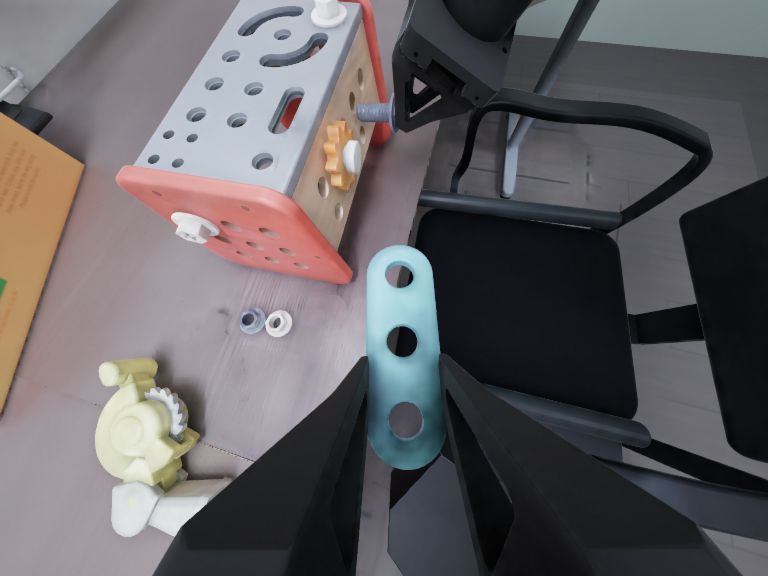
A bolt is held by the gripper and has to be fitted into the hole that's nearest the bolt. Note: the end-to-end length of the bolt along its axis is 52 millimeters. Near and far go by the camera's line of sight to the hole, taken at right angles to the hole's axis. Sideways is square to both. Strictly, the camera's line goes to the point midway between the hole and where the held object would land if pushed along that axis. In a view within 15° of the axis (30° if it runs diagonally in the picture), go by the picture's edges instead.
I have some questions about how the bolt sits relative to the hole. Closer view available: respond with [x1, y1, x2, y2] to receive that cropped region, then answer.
[340, 70, 440, 170]
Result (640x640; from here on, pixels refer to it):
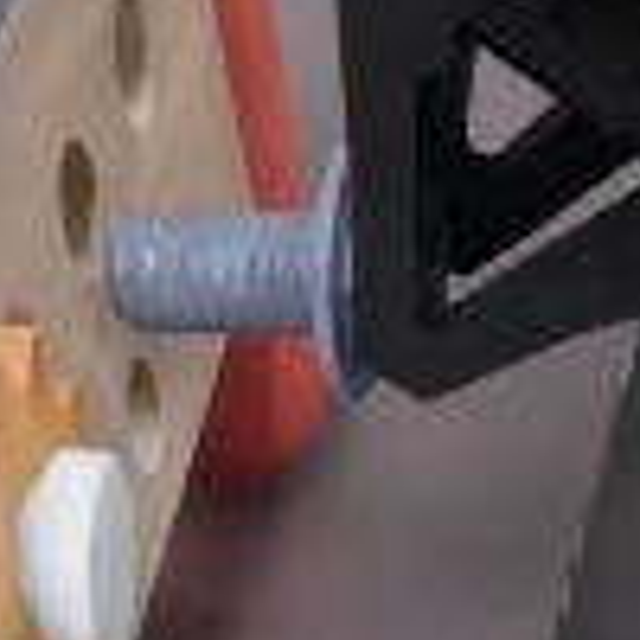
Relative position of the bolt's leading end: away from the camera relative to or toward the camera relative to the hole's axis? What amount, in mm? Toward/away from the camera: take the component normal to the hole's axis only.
Can't tell exactly from this view: somewhere between 2.0 mm toward and 9.0 mm away. A closer look or another angle would help.
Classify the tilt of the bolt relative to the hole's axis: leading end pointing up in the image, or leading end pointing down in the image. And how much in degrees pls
up, 3°
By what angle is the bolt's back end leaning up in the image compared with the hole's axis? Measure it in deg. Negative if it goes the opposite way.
-3
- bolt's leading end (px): (122, 270)
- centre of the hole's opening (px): (82, 211)
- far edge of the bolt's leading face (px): (140, 268)
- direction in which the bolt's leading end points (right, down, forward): [-0.94, -0.21, 0.28]
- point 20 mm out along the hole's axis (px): (202, 201)
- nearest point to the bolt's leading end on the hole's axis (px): (101, 210)
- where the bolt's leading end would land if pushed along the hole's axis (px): (103, 271)
